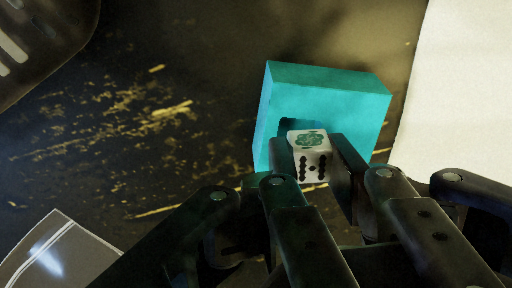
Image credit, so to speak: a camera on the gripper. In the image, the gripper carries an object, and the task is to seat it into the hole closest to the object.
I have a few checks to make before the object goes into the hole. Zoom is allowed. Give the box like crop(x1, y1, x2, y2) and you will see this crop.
crop(250, 100, 350, 200)
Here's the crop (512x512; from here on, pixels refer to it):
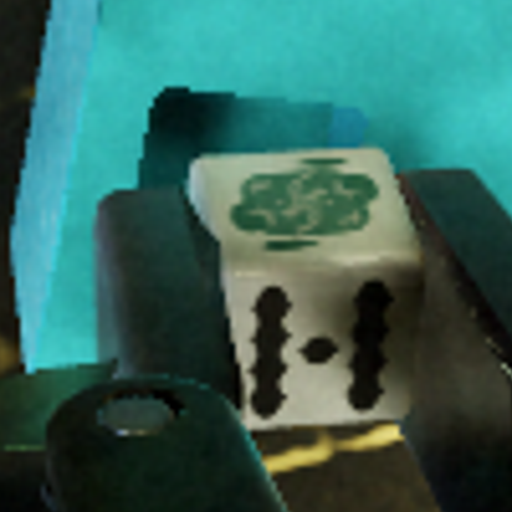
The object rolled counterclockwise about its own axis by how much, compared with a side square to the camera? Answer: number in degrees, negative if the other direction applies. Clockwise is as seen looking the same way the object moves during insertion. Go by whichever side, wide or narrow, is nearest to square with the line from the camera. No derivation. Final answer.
-18
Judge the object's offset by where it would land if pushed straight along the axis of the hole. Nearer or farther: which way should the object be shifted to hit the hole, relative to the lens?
Nearer
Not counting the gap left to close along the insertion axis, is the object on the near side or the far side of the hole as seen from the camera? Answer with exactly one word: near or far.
far
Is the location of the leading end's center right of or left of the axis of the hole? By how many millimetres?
2.2 mm right
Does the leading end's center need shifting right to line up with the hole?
no
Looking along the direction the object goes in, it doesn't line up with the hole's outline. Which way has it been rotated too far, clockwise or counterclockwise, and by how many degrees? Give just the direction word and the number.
counterclockwise 9
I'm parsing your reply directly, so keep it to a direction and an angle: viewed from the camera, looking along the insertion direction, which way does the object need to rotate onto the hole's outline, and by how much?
clockwise 9°
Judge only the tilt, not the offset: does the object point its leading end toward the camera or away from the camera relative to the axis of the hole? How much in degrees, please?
3 degrees toward
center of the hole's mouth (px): (242, 192)
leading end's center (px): (281, 227)
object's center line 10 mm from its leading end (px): (305, 300)
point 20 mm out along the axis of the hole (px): (283, 329)
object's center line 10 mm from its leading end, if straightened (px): (303, 295)
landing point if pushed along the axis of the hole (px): (275, 208)
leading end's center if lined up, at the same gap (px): (248, 211)
